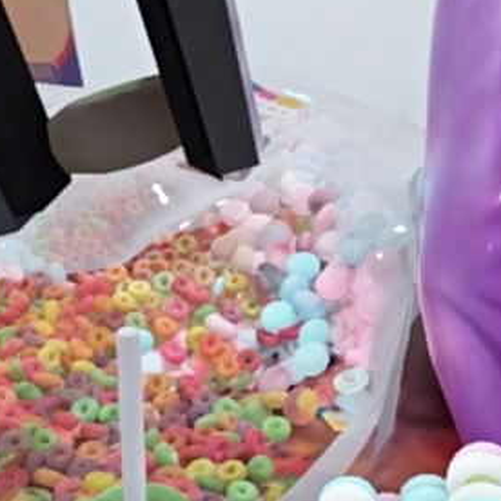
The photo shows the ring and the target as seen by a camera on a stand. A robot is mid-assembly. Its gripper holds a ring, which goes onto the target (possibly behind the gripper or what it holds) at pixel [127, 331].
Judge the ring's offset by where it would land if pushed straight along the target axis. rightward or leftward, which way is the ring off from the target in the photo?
rightward
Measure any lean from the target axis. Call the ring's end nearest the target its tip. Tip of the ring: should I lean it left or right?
Left.
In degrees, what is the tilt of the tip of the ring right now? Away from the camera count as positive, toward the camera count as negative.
+2°
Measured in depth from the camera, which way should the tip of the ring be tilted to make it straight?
Toward the camera
